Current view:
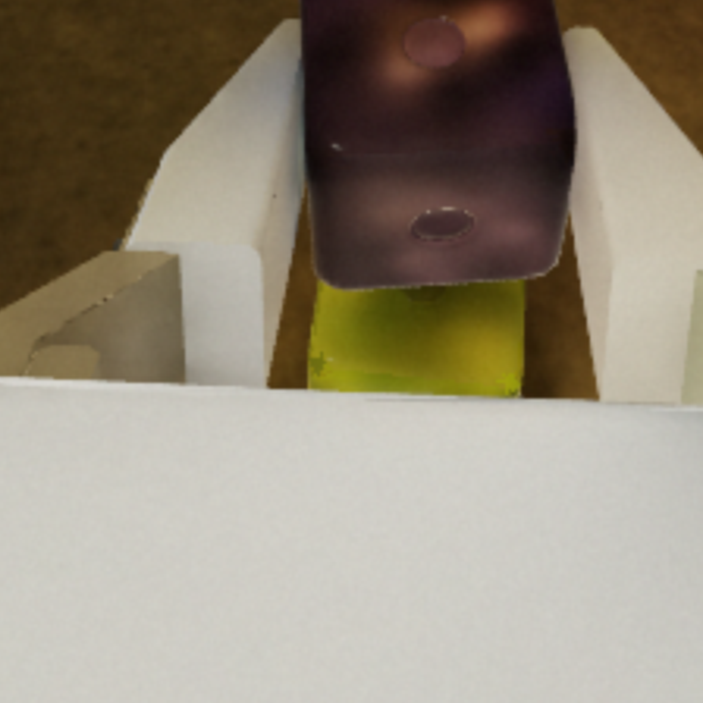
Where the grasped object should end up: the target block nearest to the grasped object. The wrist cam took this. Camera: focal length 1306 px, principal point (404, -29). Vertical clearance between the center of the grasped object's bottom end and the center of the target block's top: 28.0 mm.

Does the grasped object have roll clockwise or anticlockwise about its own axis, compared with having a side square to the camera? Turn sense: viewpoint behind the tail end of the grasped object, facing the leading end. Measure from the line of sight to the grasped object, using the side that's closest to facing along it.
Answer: Anticlockwise
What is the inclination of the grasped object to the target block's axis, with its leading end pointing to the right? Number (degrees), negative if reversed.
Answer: 1
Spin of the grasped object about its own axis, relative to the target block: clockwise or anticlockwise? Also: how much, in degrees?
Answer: Anticlockwise, 10 degrees
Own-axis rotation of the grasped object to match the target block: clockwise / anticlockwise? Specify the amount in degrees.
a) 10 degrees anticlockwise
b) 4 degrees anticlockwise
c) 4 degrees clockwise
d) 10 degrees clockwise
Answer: d
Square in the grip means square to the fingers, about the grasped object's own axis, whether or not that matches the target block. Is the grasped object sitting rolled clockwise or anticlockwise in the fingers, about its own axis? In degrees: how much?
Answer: Anticlockwise, 7 degrees
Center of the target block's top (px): (420, 279)
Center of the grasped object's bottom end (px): (427, 188)
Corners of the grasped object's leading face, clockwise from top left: (310, 103), (522, 91), (556, 282), (318, 297)
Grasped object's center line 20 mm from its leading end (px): (430, 111)
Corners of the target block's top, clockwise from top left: (334, 185), (522, 202), (516, 383), (309, 362)
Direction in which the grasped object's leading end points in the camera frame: [-0.01, 0.67, 0.74]
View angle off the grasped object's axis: 33 degrees
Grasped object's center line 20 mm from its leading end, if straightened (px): (433, 112)
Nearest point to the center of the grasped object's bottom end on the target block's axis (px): (428, 189)
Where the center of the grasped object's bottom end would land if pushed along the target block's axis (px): (419, 277)
